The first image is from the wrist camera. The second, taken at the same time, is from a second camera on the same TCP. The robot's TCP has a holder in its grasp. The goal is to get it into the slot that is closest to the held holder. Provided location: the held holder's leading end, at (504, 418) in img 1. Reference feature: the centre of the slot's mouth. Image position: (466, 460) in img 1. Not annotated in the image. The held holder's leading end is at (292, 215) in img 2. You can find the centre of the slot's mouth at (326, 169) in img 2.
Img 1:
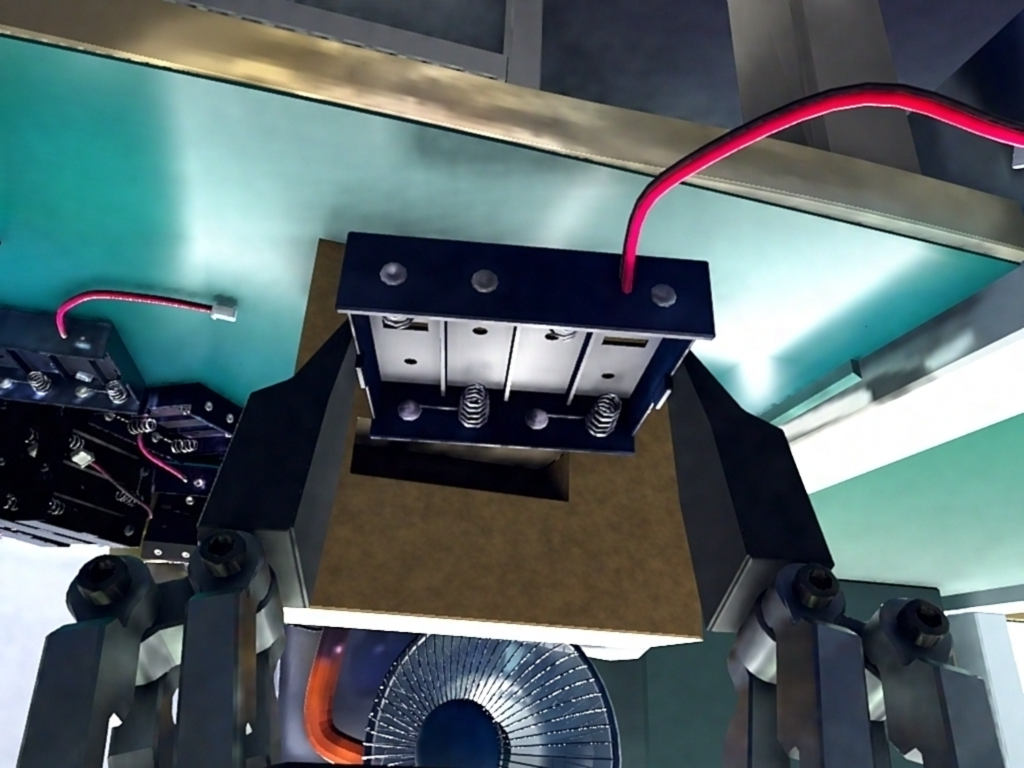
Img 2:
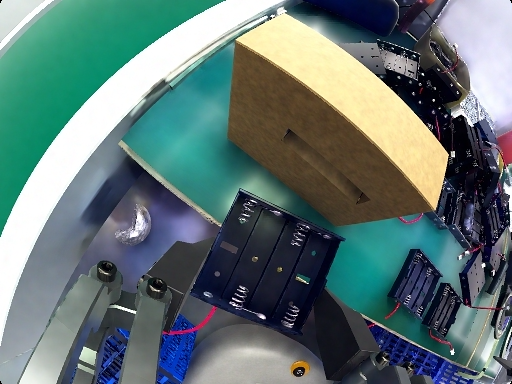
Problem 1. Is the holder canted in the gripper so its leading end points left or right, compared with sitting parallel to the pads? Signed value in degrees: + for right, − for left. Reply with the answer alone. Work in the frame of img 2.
0
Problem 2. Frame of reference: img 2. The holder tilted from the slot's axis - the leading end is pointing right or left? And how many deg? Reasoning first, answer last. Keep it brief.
Leading end at (292, 215)
50 mm back along its center line: (253, 300)
If it were straight, that would be at (233, 290)
The difference has a component of 22.1 px right
At about 1.93 px/mm, that's 22.1 / 1.93 = 11.5 mm
Its tail end leans asin(11.5 / 50) = 13° that way, so its leading end points left
So: 13 degrees left
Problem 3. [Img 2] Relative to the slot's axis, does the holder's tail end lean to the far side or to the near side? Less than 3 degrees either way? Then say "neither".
Far side
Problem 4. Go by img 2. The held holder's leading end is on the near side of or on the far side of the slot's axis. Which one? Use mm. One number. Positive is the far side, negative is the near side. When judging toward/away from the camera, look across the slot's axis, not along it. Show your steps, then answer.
Img 2: leading end at (292, 215), slot at (326, 169)
Img 1: leading end at (504, 418), slot at (466, 460)
Let g be the gap along the axis, d the offset away from img 2's camera, and s the offset to the right in img 2
s ≈ -0.4 mm
In img 2 it looks 30.1 mm out along the axis: 0.86 g + 0.51 d = 30.1
In img 1 it looks -0.1 mm across the axis (right is positive): -0.74 d - 0.68 s = -0.1
Solving: g = 34.7 mm, d = 0.5 mm
So: 0.5
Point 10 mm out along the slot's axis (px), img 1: (475, 450)
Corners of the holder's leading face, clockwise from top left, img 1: (378, 379), (631, 397), (633, 457), (369, 439)
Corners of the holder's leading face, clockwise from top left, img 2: (240, 186), (346, 237), (333, 237), (238, 192)
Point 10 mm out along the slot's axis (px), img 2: (317, 181)
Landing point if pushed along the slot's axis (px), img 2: (325, 168)
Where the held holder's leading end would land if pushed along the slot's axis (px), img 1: (467, 459)
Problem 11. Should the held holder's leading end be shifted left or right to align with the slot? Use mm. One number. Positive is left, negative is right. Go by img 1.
0.3
